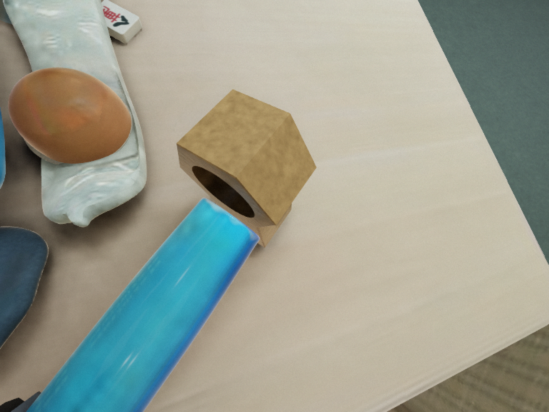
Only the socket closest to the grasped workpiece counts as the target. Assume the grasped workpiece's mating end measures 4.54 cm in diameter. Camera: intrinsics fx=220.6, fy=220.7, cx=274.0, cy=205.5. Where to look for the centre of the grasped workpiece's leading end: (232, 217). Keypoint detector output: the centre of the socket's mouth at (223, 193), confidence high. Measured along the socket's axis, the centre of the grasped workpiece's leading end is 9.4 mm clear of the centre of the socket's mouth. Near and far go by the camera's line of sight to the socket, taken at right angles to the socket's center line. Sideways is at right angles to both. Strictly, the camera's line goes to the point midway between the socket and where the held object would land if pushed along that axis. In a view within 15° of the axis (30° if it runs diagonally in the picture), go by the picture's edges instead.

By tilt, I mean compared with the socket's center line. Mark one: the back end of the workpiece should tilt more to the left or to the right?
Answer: left

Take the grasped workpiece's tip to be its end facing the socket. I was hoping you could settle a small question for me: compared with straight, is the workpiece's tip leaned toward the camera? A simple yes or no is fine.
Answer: Yes

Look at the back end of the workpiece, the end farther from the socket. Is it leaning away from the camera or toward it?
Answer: Away
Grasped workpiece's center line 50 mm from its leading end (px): (179, 288)
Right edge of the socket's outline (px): (253, 217)
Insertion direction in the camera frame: [0.56, -0.76, 0.32]
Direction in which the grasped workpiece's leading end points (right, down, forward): [0.56, -0.80, 0.21]
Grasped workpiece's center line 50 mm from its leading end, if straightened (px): (175, 289)
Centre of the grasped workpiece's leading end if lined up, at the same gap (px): (213, 205)
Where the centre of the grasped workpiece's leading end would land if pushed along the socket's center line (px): (241, 206)
